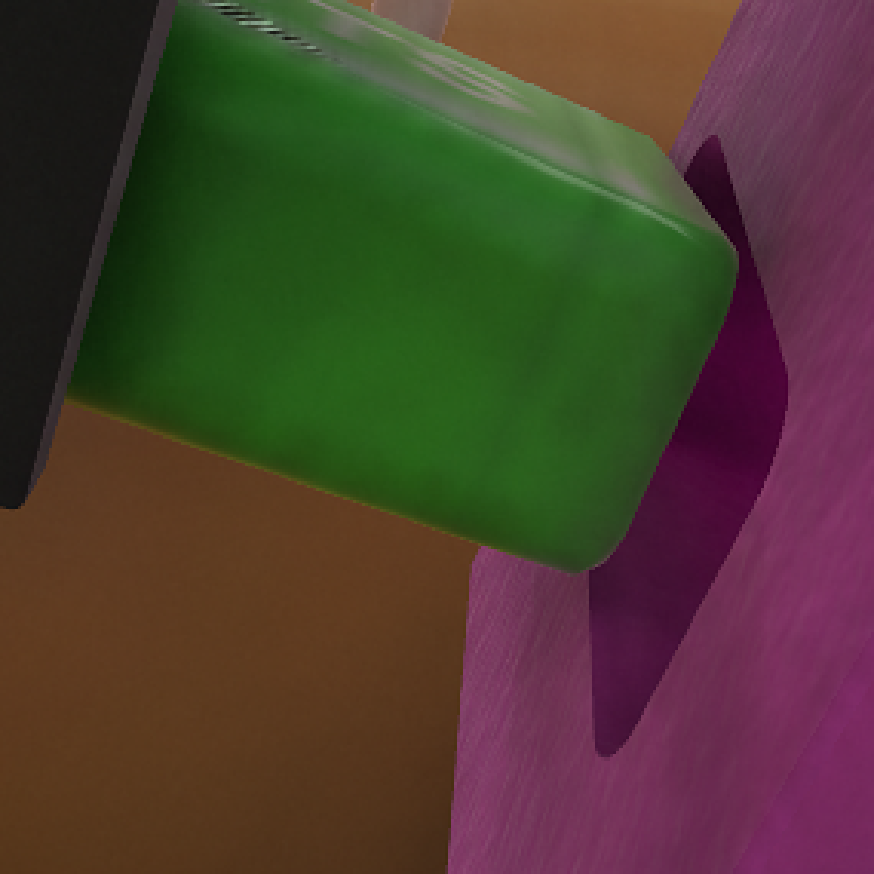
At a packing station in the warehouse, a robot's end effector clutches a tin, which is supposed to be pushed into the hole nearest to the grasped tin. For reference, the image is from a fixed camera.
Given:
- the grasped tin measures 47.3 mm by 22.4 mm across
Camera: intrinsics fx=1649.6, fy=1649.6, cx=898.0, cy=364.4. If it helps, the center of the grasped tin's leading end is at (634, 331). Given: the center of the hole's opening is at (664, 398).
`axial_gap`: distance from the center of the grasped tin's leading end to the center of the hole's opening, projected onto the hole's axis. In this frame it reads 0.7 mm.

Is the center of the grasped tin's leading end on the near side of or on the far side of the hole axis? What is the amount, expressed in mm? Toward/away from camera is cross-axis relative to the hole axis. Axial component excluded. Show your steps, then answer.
Leading end at (634, 331), hole at (664, 398)
Gap along the axis ≈ 0.7 mm
Pushed straight in, it lands at (643, 335)
Its miss has a component of 42.0 px to the far side
Scale that way ≈ 3.34 px/mm
Offset = 42.0 / 3.34 = 12.6 mm
Answer: far side, 12.6 mm

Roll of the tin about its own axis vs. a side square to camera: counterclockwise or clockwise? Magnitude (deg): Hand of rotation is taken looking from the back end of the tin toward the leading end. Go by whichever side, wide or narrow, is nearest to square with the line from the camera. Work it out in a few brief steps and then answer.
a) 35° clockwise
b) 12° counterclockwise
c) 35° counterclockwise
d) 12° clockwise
Across its leading end, its midline runs from (569, 472) to (700, 186)
Square to the camera, that would run from (573, 480) to (694, 183)
So it's rolled about 12° clockwise
Answer: d

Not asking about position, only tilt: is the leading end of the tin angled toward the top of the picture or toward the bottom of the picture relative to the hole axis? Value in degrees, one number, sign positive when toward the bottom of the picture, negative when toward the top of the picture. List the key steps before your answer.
Leading end at (634, 331)
30 mm back along its center line: (200, 157)
If it were straight, that would be at (197, 162)
The difference has a component of 6.0 px toward the top of the picture
At about 15.73 px/mm, that's 6.0 / 15.73 = 0.4 mm
Its back end leans asin(0.4 / 30) = 1° that way, so its leading end points toward the bottom of the picture
Answer: +1

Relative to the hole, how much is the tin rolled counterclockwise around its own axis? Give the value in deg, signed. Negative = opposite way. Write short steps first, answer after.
Across its leading end, its midline runs from (569, 472) to (700, 186)
Matched to the hole, that would run from (568, 461) to (703, 193)
So it's rolled about 10° counterclockwise
Answer: +10
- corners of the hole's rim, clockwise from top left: (712, 115), (801, 418), (595, 800), (581, 386)
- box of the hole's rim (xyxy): [581, 115, 801, 800]
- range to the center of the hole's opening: 10.5 cm
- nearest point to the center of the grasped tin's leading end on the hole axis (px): (653, 394)
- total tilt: 1°
